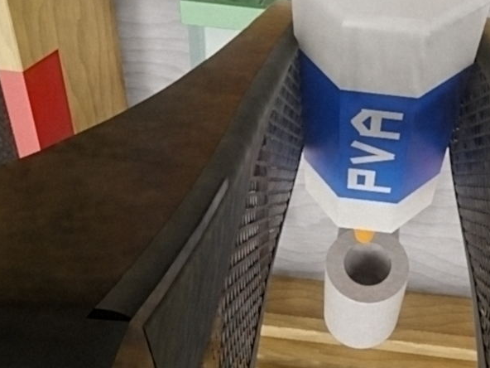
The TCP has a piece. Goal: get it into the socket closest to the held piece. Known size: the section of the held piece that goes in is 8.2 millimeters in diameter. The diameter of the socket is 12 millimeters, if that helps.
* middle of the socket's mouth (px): [367, 263]
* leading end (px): [364, 234]
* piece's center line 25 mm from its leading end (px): [370, 179]
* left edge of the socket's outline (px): [343, 260]
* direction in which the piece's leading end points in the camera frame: [-0.05, 0.58, 0.81]
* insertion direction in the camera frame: [-0.06, 0.65, 0.76]
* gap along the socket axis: 11.7 mm
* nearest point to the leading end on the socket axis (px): [371, 239]
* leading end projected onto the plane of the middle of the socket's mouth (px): [361, 258]
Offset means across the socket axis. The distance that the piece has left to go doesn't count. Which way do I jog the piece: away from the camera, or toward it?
toward
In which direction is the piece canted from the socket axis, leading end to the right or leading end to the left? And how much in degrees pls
0 degrees
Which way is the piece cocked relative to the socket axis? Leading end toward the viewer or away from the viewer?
away
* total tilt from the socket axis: 5 degrees
